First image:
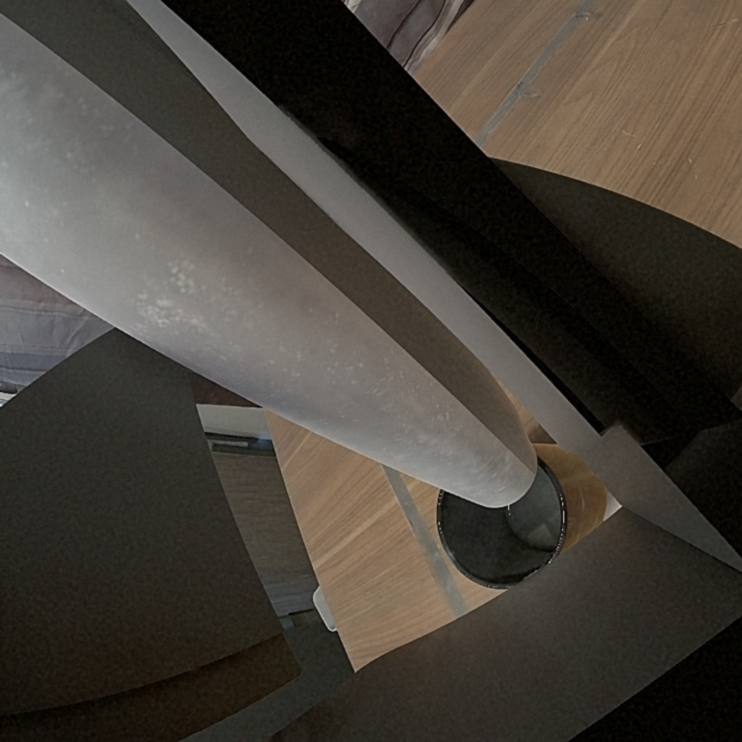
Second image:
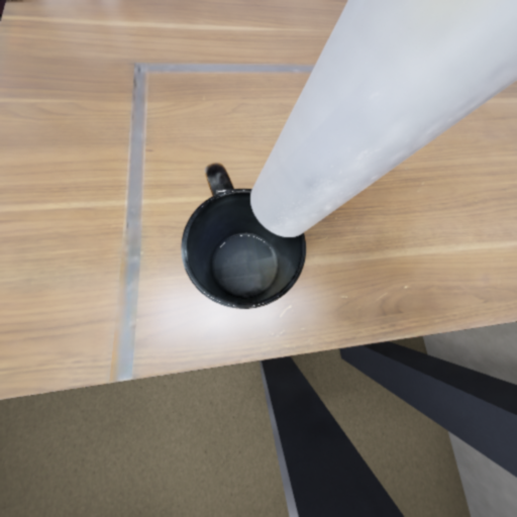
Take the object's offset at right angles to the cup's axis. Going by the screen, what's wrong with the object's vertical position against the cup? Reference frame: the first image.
It's high
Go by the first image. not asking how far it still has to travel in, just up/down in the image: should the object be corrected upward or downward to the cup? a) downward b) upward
a
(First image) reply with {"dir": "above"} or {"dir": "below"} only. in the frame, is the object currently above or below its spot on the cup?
{"dir": "above"}
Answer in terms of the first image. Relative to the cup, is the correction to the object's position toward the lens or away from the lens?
Away from the lens
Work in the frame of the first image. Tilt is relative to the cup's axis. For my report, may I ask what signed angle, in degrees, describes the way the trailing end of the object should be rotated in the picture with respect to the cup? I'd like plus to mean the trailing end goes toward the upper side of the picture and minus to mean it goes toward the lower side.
-12°
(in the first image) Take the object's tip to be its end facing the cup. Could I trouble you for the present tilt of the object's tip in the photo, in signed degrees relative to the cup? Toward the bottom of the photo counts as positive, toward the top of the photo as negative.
+12°
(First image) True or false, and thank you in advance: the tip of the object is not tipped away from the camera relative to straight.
False
